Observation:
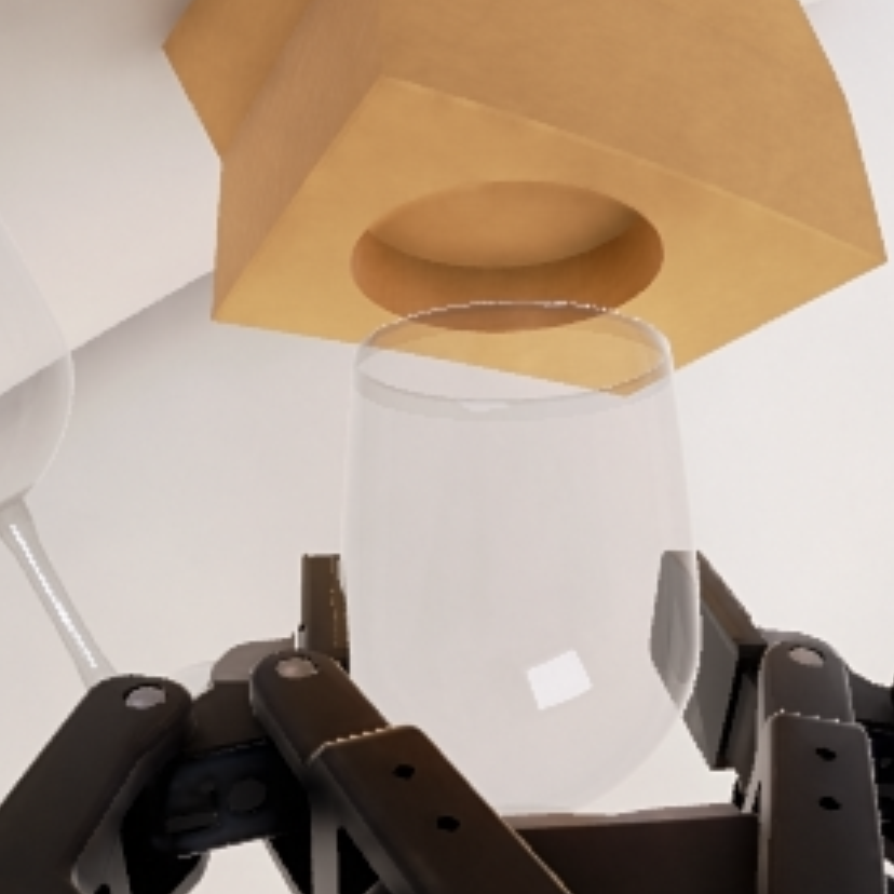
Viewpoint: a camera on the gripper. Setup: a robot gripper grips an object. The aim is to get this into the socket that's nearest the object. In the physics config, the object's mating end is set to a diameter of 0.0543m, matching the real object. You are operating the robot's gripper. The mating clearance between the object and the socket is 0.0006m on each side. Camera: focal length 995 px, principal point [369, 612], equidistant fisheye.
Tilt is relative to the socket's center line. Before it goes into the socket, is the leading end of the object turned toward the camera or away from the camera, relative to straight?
toward
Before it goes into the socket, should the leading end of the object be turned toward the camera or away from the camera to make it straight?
away
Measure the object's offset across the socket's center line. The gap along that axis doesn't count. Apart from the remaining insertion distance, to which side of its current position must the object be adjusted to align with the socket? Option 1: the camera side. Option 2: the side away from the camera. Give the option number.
2
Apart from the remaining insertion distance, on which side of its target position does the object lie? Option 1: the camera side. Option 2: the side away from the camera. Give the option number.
1
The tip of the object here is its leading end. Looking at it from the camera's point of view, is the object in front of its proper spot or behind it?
front
